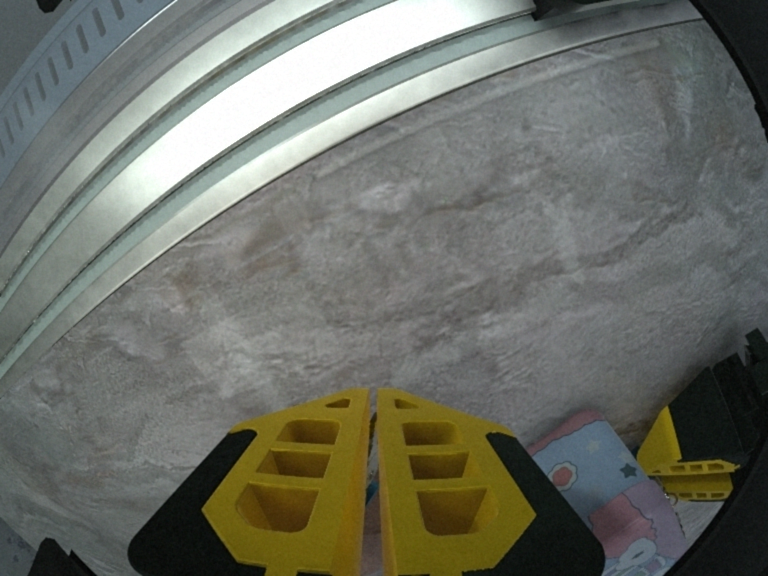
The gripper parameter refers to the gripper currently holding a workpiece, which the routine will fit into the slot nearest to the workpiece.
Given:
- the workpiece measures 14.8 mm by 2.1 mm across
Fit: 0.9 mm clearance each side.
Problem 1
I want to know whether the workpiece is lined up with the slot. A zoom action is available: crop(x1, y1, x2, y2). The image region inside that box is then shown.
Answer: crop(280, 380, 460, 560)
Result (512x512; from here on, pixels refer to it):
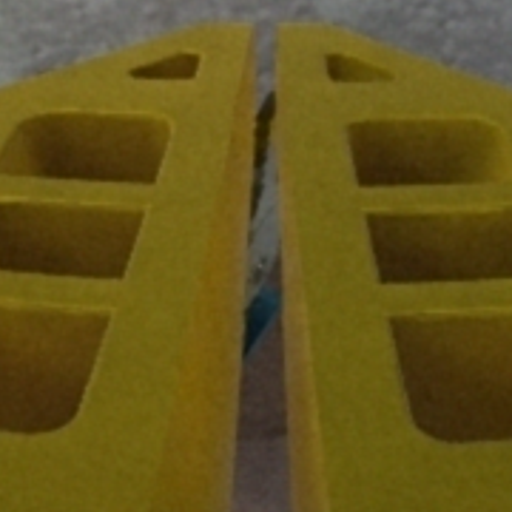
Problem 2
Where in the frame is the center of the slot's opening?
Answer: (237, 341)
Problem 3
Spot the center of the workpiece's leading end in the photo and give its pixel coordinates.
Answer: (247, 293)
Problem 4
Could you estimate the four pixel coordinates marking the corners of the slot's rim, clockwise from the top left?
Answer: (252, 293), (279, 305), (220, 393), (191, 379)
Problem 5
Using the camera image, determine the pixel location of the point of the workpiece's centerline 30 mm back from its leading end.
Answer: (273, 107)
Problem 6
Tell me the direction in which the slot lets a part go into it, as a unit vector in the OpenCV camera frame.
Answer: [-0.13, 0.93, 0.34]
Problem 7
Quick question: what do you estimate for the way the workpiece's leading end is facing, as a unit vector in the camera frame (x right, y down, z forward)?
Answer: [-0.11, 0.92, 0.37]
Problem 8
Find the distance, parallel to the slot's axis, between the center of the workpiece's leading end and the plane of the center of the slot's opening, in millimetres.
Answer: 13.9 mm
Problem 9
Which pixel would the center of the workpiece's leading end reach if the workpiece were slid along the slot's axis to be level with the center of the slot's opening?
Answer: (236, 360)
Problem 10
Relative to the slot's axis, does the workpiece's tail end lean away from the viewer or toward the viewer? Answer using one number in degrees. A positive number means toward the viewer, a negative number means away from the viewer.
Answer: 1
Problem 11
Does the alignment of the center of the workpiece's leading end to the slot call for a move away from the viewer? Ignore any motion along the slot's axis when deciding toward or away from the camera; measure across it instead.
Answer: yes
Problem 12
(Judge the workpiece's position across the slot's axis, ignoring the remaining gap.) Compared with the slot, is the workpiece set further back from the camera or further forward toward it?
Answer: Further forward
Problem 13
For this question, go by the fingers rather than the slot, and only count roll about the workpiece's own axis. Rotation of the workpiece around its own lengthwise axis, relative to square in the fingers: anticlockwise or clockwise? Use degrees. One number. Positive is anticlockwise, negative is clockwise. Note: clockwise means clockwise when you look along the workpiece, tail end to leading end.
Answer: -25
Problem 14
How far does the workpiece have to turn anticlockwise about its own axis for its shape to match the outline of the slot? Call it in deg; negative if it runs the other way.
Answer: 0
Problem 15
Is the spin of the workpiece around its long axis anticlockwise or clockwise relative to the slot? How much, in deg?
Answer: 0 deg
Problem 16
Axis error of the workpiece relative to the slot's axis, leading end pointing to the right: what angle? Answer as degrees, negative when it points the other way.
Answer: 1
